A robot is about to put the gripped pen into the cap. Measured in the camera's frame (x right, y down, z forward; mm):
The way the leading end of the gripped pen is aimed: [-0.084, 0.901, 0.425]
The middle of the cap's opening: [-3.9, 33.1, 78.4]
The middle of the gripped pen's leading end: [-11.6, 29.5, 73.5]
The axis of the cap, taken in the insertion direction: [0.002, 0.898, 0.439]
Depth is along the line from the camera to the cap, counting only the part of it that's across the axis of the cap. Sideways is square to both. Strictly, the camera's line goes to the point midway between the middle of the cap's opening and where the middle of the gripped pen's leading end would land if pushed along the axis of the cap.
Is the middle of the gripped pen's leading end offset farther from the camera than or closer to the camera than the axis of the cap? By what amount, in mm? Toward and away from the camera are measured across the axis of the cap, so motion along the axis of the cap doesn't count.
Closer, 1.6 mm
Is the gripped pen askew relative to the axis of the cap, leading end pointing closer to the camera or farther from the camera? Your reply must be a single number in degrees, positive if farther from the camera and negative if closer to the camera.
0
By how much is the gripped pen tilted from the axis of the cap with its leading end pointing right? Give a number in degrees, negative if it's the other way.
-5
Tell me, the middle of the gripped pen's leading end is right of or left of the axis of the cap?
Left
